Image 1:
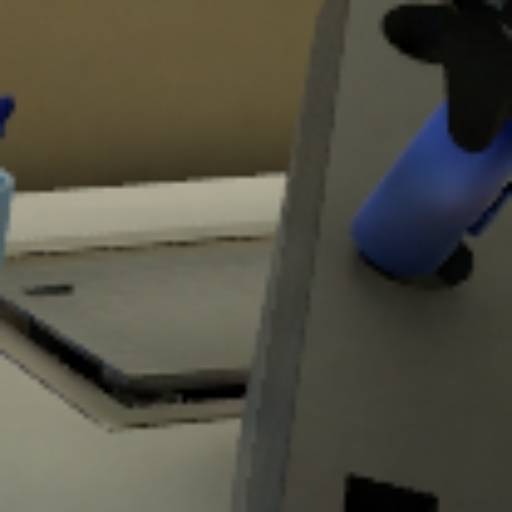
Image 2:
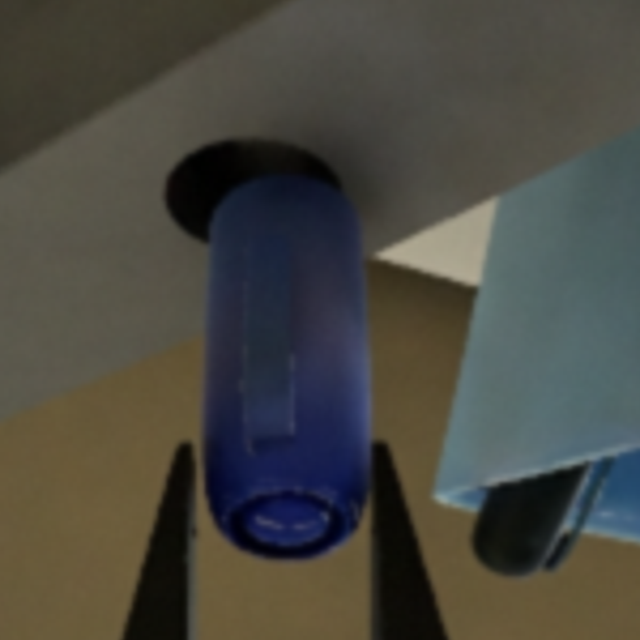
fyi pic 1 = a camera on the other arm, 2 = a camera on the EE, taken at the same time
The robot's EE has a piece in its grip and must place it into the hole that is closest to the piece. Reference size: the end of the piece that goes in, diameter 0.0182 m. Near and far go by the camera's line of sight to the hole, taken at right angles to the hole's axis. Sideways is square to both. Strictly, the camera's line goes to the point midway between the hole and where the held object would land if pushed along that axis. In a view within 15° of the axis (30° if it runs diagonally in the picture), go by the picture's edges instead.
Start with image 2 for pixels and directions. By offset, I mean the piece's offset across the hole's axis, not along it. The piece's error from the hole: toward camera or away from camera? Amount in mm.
Away from camera, 2.0 mm.
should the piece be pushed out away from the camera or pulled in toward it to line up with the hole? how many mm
pulled in toward the camera, 2.0 mm
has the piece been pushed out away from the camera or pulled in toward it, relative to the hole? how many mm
pushed out away from the camera, 2.0 mm
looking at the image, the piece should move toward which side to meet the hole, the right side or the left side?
the left side
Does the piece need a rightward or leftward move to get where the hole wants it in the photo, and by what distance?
Leftward, 4.0 mm
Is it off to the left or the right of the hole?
right
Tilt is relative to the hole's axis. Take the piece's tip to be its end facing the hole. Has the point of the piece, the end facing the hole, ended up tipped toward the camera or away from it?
Away from it
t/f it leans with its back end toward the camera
true
